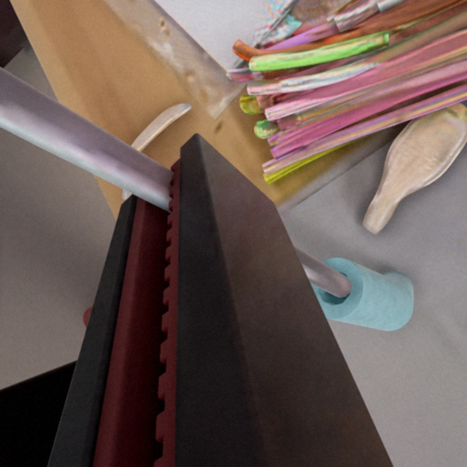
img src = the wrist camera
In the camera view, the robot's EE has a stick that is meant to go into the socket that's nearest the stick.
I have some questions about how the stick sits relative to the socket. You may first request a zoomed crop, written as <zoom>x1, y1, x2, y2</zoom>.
<zoom>260, 220, 400, 360</zoom>
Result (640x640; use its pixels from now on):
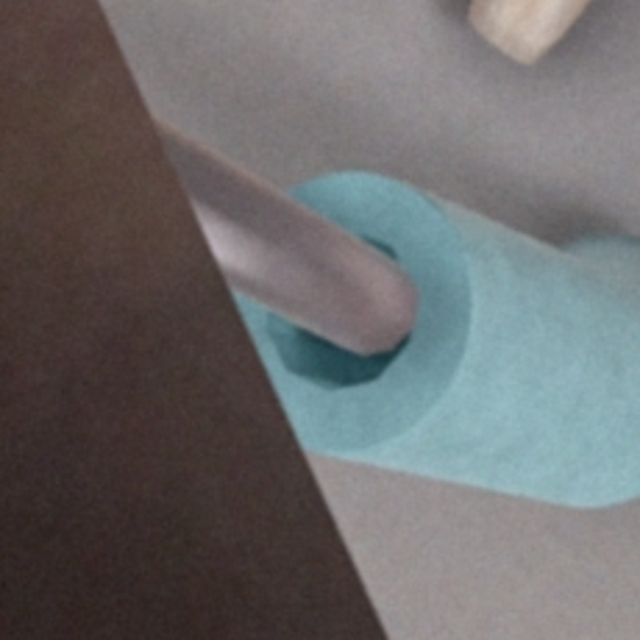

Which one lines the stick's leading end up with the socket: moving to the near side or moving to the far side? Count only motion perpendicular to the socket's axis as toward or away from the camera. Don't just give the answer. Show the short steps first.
Leading end at [371, 305], socket at [338, 309]
Gap along the axis ≈ 3.0 mm
Pushed straight in, it lands at [392, 312]
Its miss has a component of 52.0 px to the near side
Scale that way ≈ 12.9 px/mm
Offset = 52.0 / 12.9 = 4.0 mm
=> far side

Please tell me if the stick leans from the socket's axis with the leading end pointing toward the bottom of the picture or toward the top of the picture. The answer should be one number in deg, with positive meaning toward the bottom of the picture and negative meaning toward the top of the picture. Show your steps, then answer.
Leading end at [371, 305]
20 mm back along its center line: [233, 228]
If it were straight, that would be at [216, 253]
The difference has a component of 28.8 px toward the top of the picture
At about 16.36 px/mm, that's 28.8 / 16.36 = 1.8 mm
Its tail end leans asin(1.8 / 20) = 5° that way, so its leading end points toward the bottom of the picture
=> 5

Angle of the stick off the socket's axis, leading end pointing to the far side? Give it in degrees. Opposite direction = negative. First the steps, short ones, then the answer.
If it were straight, the stick would be seen about 29° from end-on
It's seen about 28° from end-on
Its tail end leans 29 - 28 = 1° to the near side, so its leading end points to the far side
=> 1
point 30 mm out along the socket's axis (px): [95, 231]
